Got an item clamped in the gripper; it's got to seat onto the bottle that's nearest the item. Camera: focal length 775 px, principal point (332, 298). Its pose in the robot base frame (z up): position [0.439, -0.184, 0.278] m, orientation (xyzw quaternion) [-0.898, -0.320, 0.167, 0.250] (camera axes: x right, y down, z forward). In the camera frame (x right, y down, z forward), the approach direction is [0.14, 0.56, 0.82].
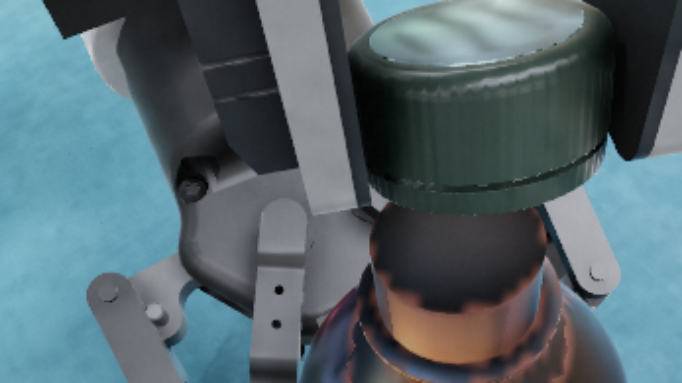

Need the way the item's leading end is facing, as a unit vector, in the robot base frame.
[0.25, -0.24, -0.94]

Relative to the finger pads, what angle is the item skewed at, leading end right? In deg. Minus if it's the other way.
0

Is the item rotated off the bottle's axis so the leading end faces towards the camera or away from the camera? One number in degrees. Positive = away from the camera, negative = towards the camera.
-20

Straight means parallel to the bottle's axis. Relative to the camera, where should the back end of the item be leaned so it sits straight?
Toward the camera

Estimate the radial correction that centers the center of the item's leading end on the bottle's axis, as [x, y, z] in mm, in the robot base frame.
[-3.9, 0.0, 0.0]

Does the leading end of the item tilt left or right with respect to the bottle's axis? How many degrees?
3 deg right

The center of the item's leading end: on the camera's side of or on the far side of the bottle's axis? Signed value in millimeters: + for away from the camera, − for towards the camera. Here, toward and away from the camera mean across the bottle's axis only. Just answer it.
-2.3

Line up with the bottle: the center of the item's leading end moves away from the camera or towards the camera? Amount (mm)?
2.3 mm away

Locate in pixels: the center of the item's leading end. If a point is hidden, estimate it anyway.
(481, 157)

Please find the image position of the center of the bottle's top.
(456, 239)

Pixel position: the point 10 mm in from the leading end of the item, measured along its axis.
(476, 77)

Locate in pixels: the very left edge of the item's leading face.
(364, 166)

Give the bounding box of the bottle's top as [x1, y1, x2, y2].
[369, 174, 547, 313]

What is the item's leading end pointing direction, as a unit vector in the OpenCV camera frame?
[0.16, 0.80, 0.57]

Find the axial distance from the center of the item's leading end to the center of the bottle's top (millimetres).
19.1

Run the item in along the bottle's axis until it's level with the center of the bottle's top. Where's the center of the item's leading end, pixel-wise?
(478, 252)

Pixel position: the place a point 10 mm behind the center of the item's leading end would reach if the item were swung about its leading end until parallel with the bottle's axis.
(482, 93)
